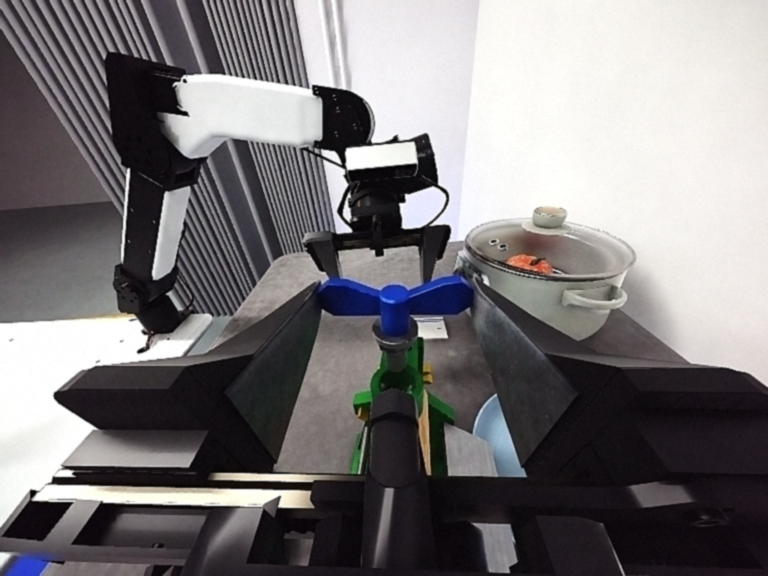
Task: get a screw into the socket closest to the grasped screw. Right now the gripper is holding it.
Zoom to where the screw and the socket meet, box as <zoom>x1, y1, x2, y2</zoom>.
<zoom>310, 300, 450, 440</zoom>
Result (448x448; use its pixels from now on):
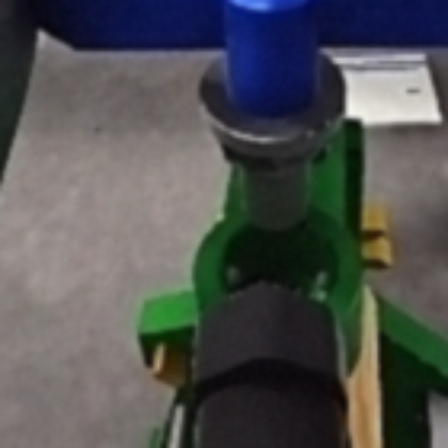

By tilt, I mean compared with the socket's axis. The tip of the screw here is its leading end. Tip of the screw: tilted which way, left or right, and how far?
2° to the left

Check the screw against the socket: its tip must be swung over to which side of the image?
Right

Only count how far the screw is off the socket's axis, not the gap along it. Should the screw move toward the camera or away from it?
toward

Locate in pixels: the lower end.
(275, 208)

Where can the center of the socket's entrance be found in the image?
(277, 265)

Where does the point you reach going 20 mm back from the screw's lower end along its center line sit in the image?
(273, 131)

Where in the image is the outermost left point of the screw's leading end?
(243, 209)

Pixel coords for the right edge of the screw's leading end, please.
(308, 207)

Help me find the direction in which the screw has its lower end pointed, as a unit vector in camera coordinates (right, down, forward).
[0.04, 0.83, 0.56]

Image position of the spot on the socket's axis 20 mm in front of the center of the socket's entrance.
(271, 187)

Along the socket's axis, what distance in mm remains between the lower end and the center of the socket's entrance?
2.9 mm

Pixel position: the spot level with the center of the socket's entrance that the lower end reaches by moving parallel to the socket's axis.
(276, 218)

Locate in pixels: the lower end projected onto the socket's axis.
(276, 255)
